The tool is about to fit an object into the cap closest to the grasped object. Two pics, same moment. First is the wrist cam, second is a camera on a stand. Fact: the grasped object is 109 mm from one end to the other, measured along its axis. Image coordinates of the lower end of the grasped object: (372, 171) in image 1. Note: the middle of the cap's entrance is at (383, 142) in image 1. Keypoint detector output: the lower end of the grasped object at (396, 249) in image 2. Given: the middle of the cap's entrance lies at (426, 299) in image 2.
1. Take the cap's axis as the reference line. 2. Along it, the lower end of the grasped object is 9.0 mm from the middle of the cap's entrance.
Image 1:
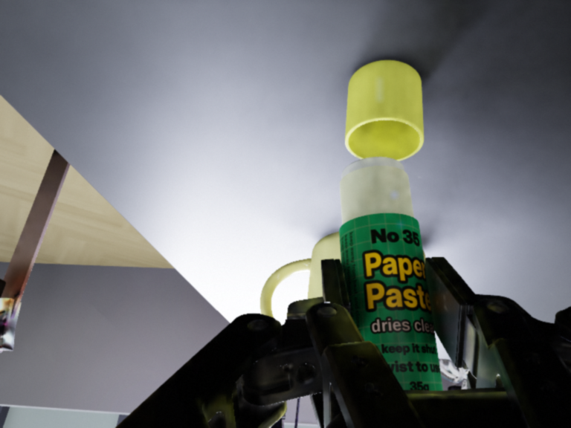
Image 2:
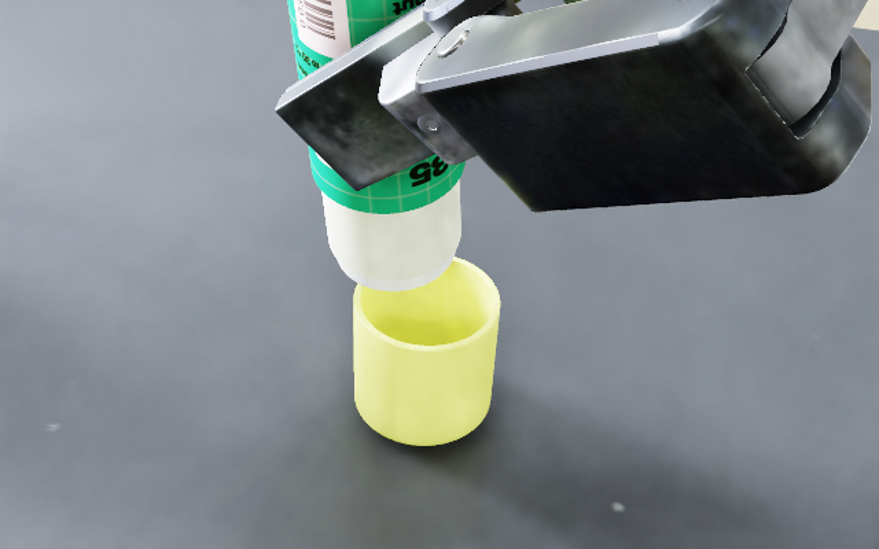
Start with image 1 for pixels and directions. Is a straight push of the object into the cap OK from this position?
No. Swing the object's back end 6 degrees to the left and 4 degrees toward the viewer, pivoting on its leading end. Shift the object 4.3 mm to the right and 7.3 mm toward the viewer. Then slide it straight in.
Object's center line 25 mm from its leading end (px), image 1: (378, 229)
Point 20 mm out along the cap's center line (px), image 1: (383, 186)
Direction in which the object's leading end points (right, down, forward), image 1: [-0.02, -0.92, 0.40]
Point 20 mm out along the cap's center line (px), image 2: (430, 224)
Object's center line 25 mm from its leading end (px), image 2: (388, 158)
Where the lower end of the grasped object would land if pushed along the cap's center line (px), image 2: (395, 281)
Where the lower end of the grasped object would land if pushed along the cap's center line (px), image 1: (372, 152)
